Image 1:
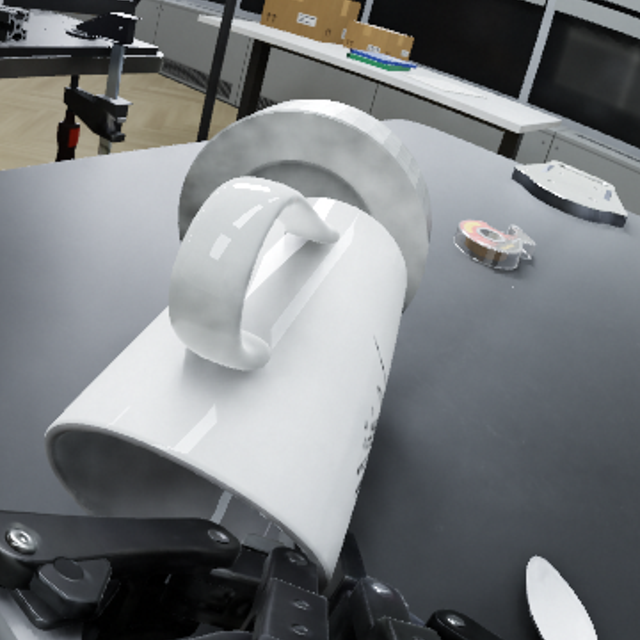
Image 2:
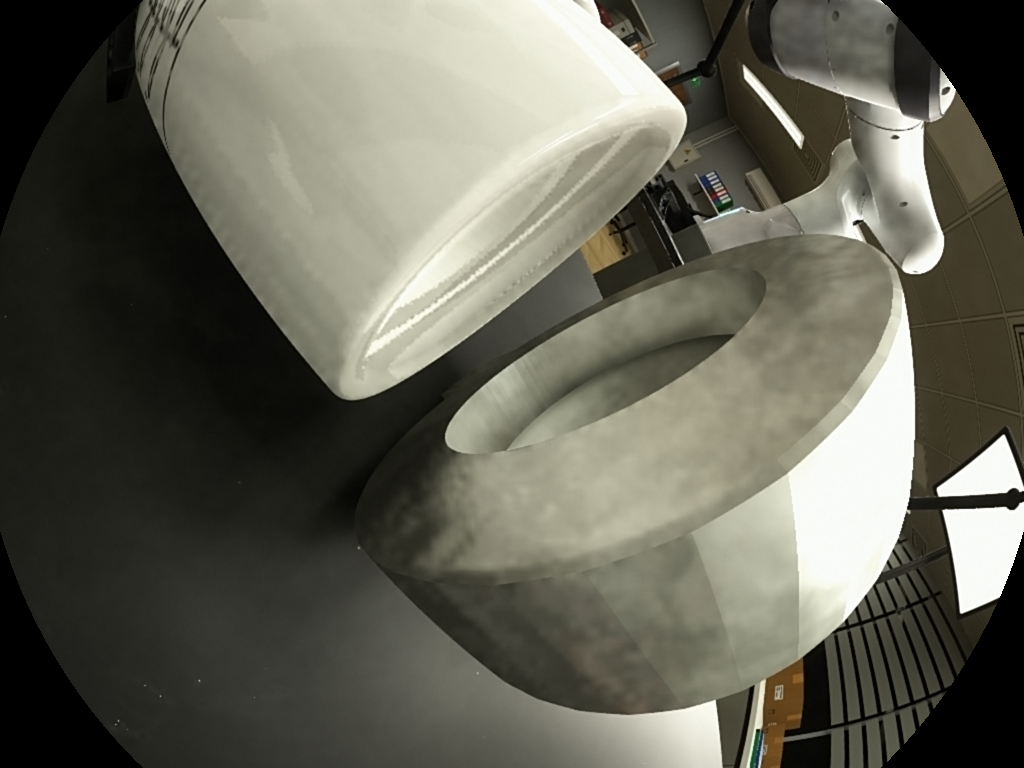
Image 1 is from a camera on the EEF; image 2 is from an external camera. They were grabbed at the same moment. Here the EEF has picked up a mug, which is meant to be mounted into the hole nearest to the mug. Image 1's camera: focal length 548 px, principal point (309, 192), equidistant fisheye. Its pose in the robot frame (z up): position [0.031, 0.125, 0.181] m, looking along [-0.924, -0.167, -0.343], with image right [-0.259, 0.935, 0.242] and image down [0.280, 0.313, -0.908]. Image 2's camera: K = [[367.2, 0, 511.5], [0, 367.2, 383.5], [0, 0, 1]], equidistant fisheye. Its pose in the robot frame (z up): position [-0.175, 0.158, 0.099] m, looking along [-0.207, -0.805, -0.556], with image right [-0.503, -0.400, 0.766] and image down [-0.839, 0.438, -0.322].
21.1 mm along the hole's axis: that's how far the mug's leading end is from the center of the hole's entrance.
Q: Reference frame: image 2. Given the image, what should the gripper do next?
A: Swing the mug's rear end 10° right and 6° closer to the camera, pivoting on its leading end. Move the mug 5 mm right and 20 mm farther from the camera. Then push it straight in.
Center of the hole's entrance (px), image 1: (294, 240)
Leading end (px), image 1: (326, 269)
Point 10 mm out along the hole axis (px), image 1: (288, 248)
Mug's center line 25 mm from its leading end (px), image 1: (306, 305)
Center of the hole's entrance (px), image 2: (595, 343)
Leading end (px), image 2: (522, 266)
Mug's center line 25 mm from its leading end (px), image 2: (430, 164)
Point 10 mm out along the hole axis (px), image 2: (574, 302)
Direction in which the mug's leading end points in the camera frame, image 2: [0.63, 0.77, 0.06]
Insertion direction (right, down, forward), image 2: [0.50, 0.84, 0.21]
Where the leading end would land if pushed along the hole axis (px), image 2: (585, 378)
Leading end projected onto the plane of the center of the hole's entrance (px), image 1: (337, 250)
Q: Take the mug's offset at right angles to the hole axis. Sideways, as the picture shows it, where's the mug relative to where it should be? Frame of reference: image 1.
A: Too far right
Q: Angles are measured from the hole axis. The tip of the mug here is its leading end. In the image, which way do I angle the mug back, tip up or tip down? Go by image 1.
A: Tip down
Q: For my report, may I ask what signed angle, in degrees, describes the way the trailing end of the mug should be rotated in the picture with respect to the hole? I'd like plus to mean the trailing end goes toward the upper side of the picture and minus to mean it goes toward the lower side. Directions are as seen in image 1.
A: +11°
